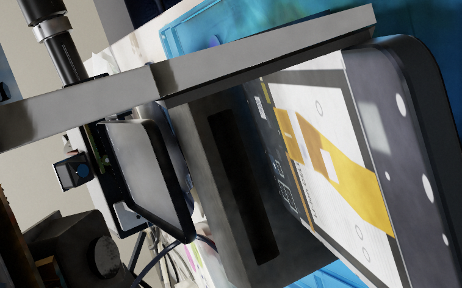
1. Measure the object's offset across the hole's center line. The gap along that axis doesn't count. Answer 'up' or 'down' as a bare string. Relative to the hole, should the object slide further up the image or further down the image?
down

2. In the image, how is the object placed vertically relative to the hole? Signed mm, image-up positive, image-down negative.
+28 mm

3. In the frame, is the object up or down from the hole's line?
It's up from the line in the frame.

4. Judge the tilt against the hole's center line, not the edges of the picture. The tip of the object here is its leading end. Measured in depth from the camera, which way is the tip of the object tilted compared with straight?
Away from the camera

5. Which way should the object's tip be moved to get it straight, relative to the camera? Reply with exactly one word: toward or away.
toward

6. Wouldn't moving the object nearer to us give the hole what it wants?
Yes

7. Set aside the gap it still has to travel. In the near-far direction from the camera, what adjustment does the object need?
Move it nearer the camera.

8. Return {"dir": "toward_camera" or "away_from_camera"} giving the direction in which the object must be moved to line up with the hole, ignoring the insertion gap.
{"dir": "toward_camera"}

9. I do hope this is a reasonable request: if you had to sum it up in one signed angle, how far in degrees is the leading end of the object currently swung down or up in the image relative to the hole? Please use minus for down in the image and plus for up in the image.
+7°

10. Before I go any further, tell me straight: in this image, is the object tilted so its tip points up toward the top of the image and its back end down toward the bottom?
Yes

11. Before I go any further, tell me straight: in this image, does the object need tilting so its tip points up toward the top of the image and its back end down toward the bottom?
No
